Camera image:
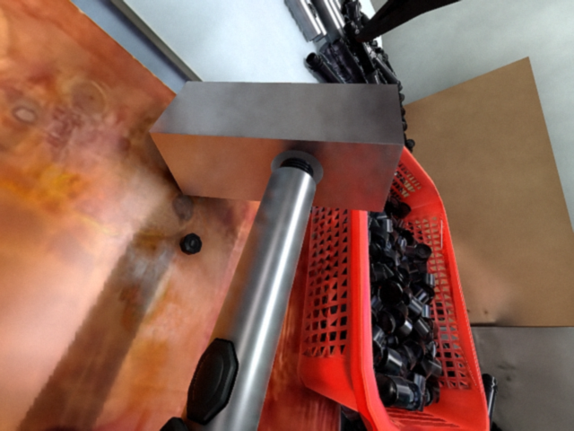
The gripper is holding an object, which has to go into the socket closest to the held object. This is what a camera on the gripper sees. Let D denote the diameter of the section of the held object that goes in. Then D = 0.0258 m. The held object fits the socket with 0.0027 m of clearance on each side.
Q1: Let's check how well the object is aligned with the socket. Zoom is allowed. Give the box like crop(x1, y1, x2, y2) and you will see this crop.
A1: crop(150, 90, 420, 360)
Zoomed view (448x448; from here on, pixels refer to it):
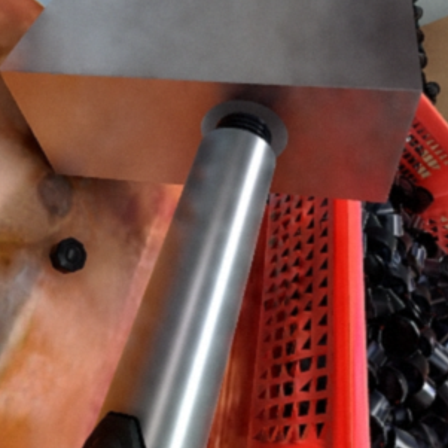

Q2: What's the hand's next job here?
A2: Tilt the object's rear end 4° to the right and 4° nearer to the camera, pivoting on its leading end. Move the object 5.1 mm further from the camera. Then guide it straight in.

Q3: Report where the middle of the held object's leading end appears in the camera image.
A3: (245, 130)

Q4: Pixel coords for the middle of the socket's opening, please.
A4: (243, 135)

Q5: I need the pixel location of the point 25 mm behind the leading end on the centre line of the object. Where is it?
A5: (227, 188)

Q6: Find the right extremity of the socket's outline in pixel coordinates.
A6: (286, 144)

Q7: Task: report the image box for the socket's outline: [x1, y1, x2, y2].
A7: [201, 100, 287, 165]

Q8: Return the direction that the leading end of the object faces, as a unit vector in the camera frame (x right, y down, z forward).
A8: [0.24, -0.81, 0.53]

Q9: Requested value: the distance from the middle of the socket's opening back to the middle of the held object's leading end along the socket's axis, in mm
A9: 3.0

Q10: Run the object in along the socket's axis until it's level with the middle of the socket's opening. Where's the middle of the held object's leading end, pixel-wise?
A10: (246, 124)
